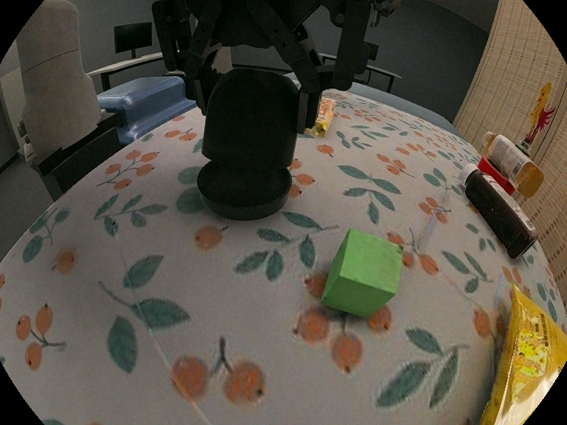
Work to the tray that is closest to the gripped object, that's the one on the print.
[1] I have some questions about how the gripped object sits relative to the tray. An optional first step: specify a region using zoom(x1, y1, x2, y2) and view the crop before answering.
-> zoom(170, 30, 360, 220)
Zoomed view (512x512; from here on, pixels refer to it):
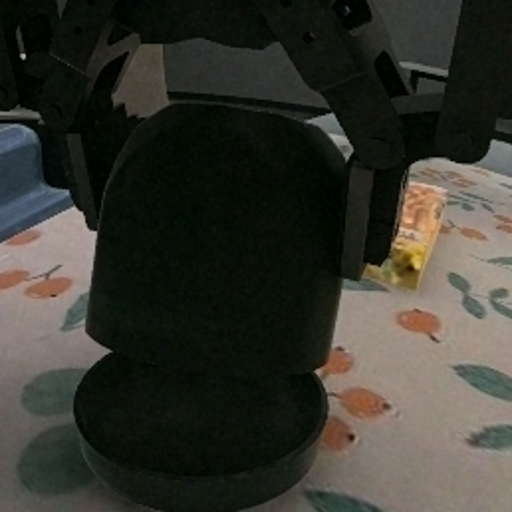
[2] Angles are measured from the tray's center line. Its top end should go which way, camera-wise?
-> Toward the camera.
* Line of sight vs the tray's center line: 55°
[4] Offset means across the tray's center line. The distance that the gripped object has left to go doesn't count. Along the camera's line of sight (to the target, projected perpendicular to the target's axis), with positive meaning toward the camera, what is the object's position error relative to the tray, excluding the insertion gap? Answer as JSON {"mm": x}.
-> {"mm": -4.1}
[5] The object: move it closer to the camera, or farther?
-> Closer
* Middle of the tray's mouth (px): (201, 392)
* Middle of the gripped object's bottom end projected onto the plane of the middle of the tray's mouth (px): (206, 385)
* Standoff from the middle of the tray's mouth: 19.5 mm
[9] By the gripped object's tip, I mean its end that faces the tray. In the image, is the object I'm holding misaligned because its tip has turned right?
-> No
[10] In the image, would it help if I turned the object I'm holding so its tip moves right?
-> Yes
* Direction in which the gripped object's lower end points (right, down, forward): [-0.19, 0.86, 0.47]
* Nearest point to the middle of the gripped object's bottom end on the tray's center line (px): (202, 340)
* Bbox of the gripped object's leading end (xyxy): [85, 304, 329, 376]
